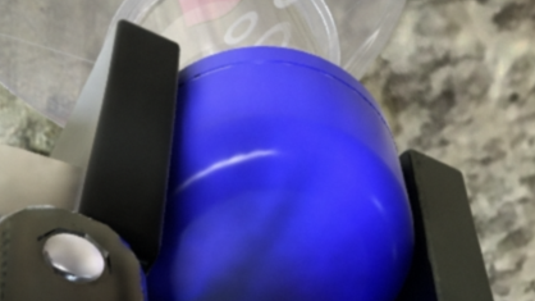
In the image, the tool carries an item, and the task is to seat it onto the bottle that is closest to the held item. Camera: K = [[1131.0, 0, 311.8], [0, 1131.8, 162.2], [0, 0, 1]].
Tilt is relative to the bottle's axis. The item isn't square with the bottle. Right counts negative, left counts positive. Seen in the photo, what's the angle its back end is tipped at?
7°

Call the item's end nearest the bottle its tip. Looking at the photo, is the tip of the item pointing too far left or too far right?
It's pointing too far right.

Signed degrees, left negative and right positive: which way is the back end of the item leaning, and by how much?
-7°
